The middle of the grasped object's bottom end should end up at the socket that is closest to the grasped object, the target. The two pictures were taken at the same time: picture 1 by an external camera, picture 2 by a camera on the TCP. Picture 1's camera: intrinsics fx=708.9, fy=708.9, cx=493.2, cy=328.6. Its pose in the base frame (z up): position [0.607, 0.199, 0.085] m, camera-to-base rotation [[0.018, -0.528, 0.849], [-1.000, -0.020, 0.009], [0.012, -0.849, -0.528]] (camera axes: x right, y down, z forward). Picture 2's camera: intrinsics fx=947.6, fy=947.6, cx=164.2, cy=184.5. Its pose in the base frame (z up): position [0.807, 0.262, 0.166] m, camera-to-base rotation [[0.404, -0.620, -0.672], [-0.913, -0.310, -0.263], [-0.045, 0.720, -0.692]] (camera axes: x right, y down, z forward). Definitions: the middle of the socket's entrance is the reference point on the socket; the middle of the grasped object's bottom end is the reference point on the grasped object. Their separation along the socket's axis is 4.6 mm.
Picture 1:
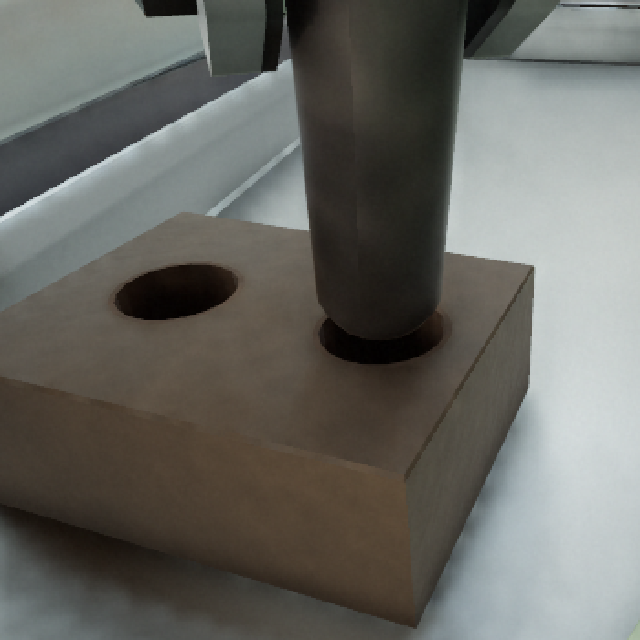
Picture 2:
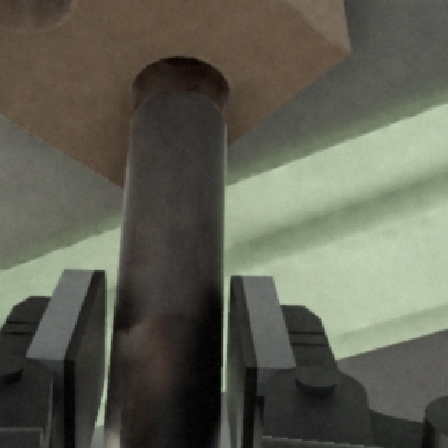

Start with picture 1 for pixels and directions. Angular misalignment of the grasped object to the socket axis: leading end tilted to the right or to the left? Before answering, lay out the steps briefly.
Leading end at (380, 302)
30 mm back along its center line: (378, 122)
If it were straight, that would be at (362, 94)
The difference has a component of 13.5 px to the right
At about 8.37 px/mm, that's 13.5 / 8.37 = 1.6 mm
Its rear end leans asin(1.6 / 30) = 3° that way, so its leading end points to the left
So: Left
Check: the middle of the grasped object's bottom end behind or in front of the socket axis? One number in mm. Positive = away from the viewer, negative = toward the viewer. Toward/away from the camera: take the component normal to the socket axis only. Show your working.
Picture 1: leading end at (380, 302), socket at (383, 328)
Picture 2: leading end at (179, 111), socket at (180, 95)
Let g be the gap along the axis, d the offset away from picture 1's camera, and s the offset to the right in picture 1
s ≈ -0.1 mm
In picture 1 it looks 3.9 mm out along the axis: 0.85 g + 0.52 d = 3.9
In picture 2 it looks 3.0 mm out along the axis: 0.65 g - 0.74 d + 0.15 s = 3.0
Solving: g = 4.6 mm, d = 0.0 mm
So: 0.0
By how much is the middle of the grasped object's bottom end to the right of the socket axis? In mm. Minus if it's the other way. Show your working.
Leading end at (380, 302), socket at (383, 328)
Gap along the axis ≈ 4.6 mm
Pushed straight in, it lands at (382, 328)
Its miss has a component of 0.8 px to the left
Scale that way ≈ 6.71 px/mm
Offset = 0.8 / 6.71 = 0.1 mm
So: -0.1
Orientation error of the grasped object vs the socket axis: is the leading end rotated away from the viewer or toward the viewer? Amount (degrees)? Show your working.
If it were straight, the grasped object would be seen about 61° from end-on
It's seen about 44° from end-on
Its rear end leans 61 - 44 = 17° toward the viewer, so its leading end points away from the viewer
So: 17 degrees away
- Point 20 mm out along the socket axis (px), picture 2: (176, 170)
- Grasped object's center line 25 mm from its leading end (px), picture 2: (172, 233)
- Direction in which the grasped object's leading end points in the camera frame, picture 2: [0.05, -0.89, 0.46]
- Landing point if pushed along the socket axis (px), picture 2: (179, 95)
